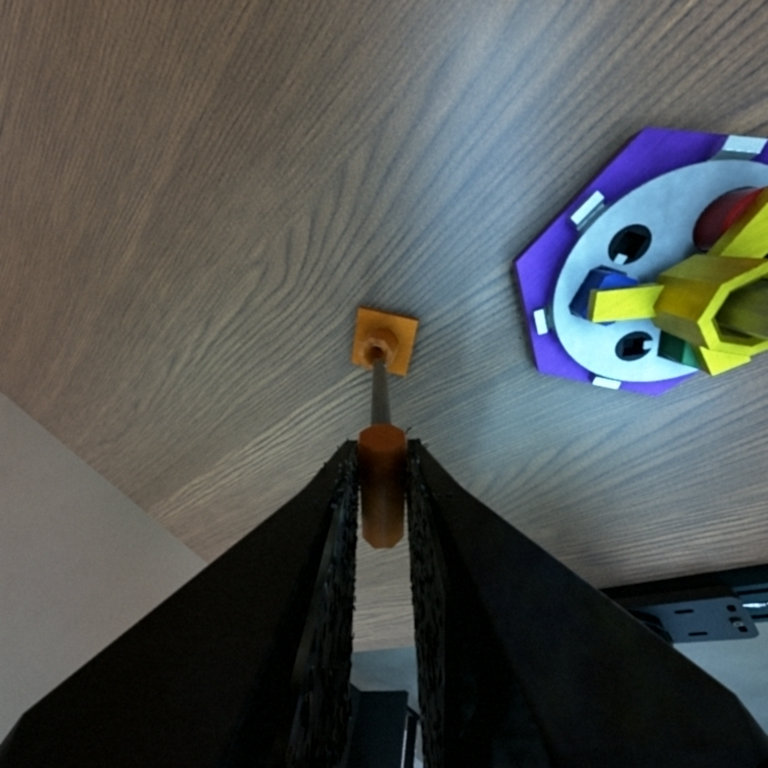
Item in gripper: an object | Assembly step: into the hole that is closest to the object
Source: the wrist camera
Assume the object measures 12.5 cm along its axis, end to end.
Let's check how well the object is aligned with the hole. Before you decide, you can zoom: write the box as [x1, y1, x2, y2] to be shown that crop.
[320, 300, 420, 400]
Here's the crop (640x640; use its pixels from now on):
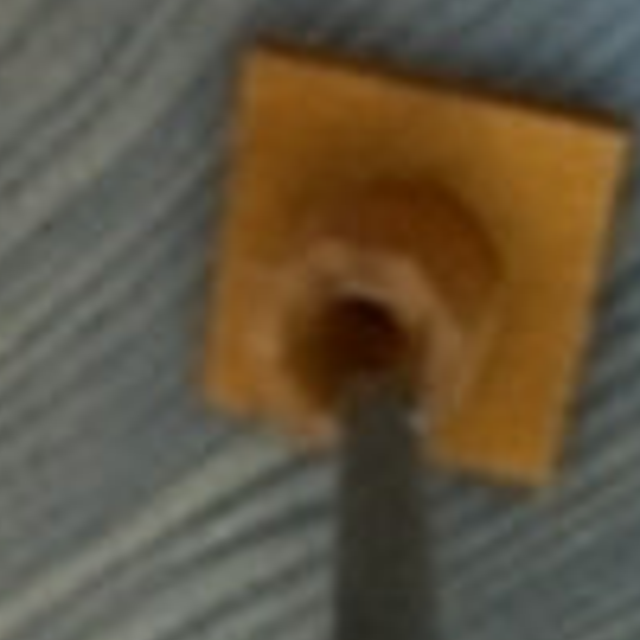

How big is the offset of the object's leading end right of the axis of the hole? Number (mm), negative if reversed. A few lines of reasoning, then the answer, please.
Leading end at [380, 399], hole at [350, 353]
Gap along the axis ≈ 13.1 mm
Pushed straight in, it lands at [405, 356]
Its miss has a component of 55.8 px right
Scale that way ≈ 8.42 px/mm
Offset = 55.8 / 8.42 = 6.6 mm
So: +6.6

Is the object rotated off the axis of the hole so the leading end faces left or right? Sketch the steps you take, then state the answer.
Leading end at [380, 399]
50 mm back along its center line: [385, 600]
If it were straight, that would be at [249, 620]
The difference has a component of 133.4 px right
At about 11.49 px/mm, that's 133.4 / 11.49 = 11.6 mm
Its tail end leans asin(11.6 / 50) = 13° that way, so its leading end points left
So: Left

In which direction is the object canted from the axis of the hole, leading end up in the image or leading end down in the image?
Down

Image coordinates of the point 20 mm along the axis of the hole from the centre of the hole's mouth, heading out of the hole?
[305, 420]

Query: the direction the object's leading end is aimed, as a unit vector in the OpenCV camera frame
[-0.02, -0.41, 0.91]

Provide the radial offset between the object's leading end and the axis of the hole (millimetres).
6.6
